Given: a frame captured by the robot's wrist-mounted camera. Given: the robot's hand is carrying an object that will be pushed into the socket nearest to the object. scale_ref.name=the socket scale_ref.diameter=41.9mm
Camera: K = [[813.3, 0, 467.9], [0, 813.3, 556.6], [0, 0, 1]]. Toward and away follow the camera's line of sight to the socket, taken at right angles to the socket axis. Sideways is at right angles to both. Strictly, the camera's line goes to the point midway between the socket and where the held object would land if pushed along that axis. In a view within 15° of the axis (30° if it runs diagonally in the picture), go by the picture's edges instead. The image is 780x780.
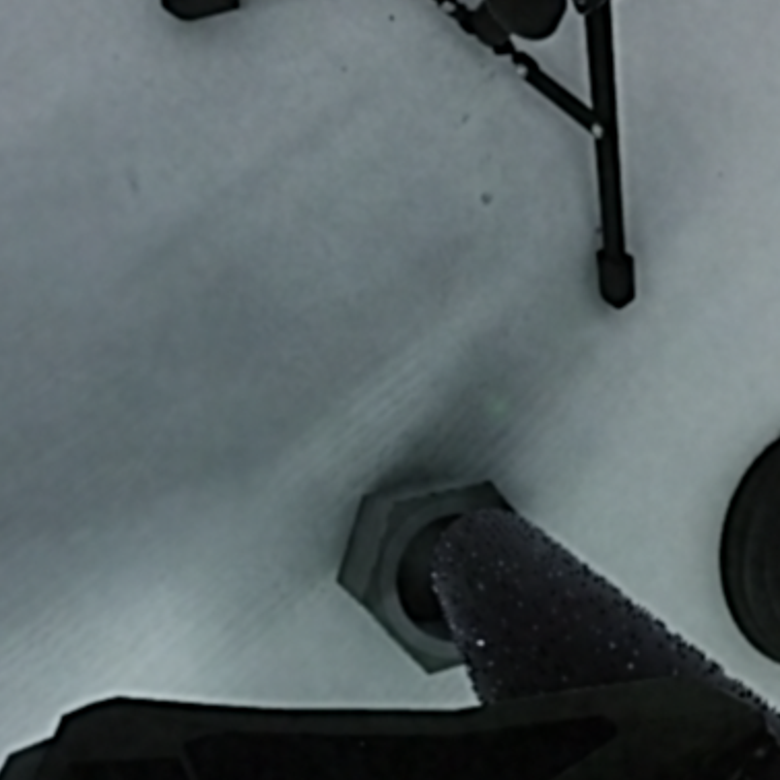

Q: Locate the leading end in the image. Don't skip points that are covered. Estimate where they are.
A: [488, 564]

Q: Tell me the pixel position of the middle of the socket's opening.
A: [459, 578]

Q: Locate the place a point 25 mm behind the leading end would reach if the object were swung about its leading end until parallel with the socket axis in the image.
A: [519, 576]

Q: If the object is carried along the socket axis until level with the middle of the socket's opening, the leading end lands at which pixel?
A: [471, 557]

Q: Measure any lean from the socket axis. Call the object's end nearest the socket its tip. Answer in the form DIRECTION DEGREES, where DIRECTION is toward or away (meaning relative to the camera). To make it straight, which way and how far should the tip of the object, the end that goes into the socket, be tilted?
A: toward 6

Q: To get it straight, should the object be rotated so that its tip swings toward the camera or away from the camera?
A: Toward the camera

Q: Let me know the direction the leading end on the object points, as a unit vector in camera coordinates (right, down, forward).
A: [-0.16, -0.24, 0.96]

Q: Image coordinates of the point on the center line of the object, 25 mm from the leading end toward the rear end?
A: [505, 586]

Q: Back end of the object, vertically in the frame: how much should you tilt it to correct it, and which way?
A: 10°, up

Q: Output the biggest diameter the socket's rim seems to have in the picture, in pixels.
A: 130 px

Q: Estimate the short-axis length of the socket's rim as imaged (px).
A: 121 px

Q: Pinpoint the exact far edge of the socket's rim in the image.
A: [514, 602]

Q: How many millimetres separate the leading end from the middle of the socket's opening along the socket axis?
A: 15.8 mm
